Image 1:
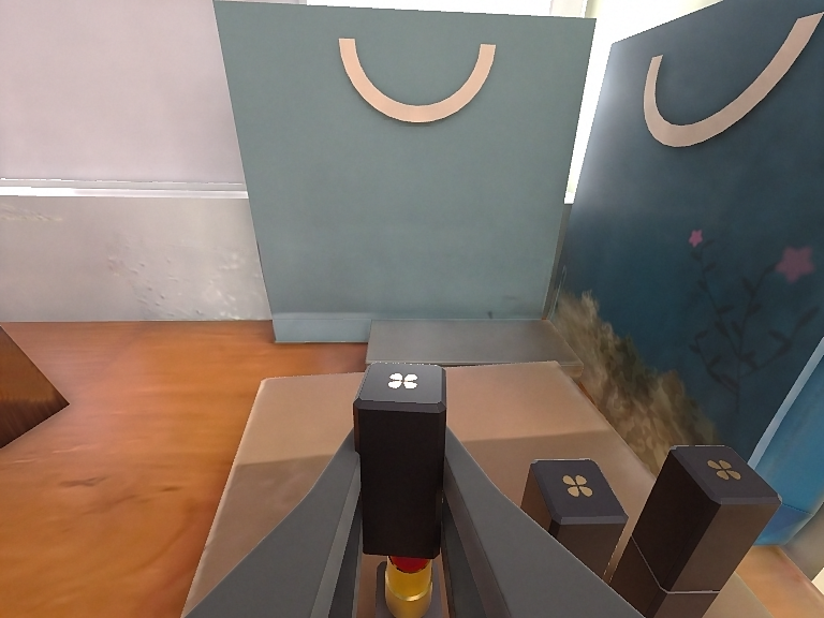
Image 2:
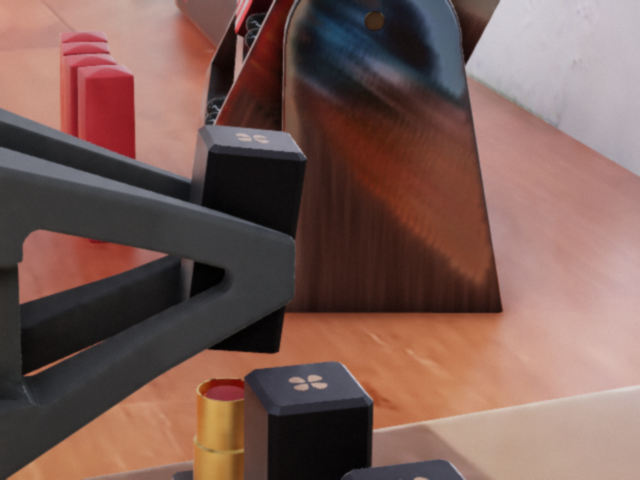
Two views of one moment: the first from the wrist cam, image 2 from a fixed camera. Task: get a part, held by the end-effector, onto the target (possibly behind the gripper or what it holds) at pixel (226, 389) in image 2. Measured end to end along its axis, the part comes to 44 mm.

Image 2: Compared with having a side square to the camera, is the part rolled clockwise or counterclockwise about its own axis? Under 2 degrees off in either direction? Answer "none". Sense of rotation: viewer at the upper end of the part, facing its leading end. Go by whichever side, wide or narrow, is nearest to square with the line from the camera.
counterclockwise
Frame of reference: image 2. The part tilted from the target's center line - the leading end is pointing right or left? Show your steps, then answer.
Leading end at [225, 334]
30 mm back along its center line: [243, 201]
If it were straight, that would be at [226, 202]
The difference has a component of 17.6 px right
At about 4.73 px/mm, that's 17.6 / 4.73 = 3.7 mm
Its upper end leans asin(3.7 / 30) = 7° that way, so its leading end points left
Final answer: left
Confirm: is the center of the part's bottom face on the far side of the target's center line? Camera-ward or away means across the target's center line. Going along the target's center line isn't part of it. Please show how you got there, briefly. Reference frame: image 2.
Image 2: leading end at [225, 334], target at [226, 389]
Image 1: leading end at [402, 521], target at [410, 549]
Let g be the gap along the axis, d the offset away from image 2's camera, and s the offset to the right in image 2
s ≈ -0.2 mm
In image 2 it looks 12.0 mm out along the axis: 0.92 g + 0.4 d = 12.0
In image 1 it looks -2.4 mm across the axis (right is positive): -0.98 d + 0.18 s = -2.4
Solving: g = 12.0 mm, d = 2.4 mm
Final answer: yes
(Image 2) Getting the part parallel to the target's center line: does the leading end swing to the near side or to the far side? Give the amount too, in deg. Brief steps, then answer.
Leading end at [225, 334]
30 mm back along its center line: [243, 201]
If it were straight, that would be at [226, 202]
The difference has a component of 1.8 px to the far side
At about 1.44 px/mm, that's 1.8 / 1.44 = 1.2 mm
Its upper end leans asin(1.2 / 30) = 2° that way, so its leading end points to the near side
Final answer: far side, 2 degrees
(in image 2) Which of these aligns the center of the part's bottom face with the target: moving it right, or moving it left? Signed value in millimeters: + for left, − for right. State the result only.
-0.2
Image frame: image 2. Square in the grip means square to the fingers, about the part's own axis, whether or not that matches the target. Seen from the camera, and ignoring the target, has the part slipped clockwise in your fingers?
Yes
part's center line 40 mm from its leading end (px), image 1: [403, 395]
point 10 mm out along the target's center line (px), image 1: [411, 527]
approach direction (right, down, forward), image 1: [-0.03, 0.90, 0.44]
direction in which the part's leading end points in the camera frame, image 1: [-0.01, 0.95, 0.32]
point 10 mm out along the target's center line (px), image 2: [226, 346]
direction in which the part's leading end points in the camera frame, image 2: [-0.14, 0.95, 0.28]
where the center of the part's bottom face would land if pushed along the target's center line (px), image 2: [225, 385]
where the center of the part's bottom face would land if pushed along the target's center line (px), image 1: [402, 547]
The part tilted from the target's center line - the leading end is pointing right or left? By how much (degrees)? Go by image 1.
right, 1 degree
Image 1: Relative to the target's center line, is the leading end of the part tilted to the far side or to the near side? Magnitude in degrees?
near side, 7 degrees
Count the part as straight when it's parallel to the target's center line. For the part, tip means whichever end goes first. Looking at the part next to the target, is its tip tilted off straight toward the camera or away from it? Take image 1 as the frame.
Its tip is tilted off toward the camera.
